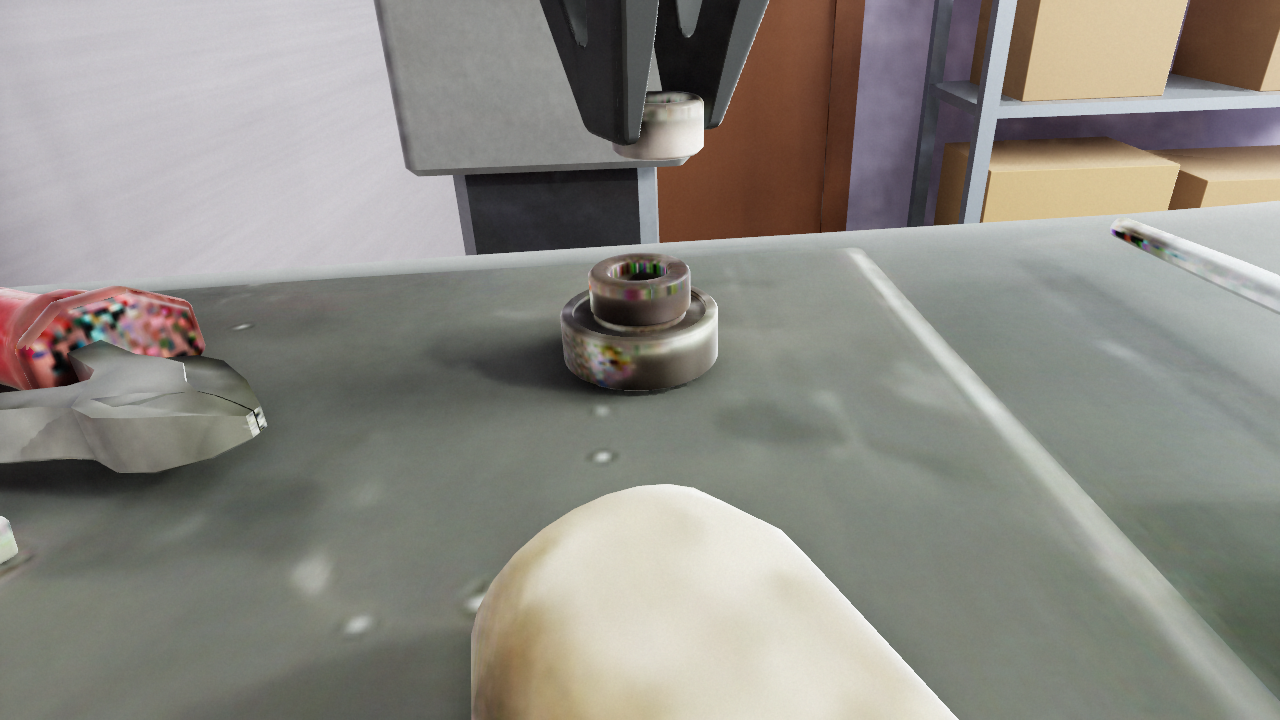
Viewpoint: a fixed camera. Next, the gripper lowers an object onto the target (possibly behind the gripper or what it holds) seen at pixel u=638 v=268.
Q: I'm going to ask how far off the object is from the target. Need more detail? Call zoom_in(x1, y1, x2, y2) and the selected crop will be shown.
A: zoom_in(480, 0, 820, 340)
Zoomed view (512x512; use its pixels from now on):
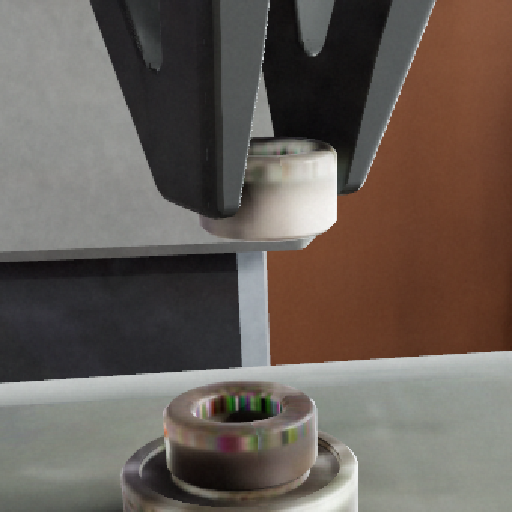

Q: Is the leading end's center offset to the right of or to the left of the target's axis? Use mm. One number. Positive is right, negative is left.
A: 4.3

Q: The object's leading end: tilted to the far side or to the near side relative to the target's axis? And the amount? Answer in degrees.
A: 1 deg to the far side

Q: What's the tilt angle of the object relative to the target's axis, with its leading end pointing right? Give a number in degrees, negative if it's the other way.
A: -1

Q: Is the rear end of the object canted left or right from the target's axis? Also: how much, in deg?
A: 1 deg right

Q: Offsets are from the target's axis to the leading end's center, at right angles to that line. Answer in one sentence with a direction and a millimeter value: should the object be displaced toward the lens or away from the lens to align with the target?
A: It should be displaced 2.8 mm toward the lens.

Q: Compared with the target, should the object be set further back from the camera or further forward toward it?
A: Further forward
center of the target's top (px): (238, 403)
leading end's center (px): (267, 227)
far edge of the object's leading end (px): (265, 212)
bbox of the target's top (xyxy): [161, 378, 316, 432]
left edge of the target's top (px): (161, 407)
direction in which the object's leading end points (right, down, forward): [0.03, 0.88, 0.48]
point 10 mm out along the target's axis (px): (234, 324)
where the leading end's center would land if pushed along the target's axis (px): (273, 394)
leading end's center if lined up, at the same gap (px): (230, 234)
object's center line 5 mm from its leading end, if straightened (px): (265, 183)
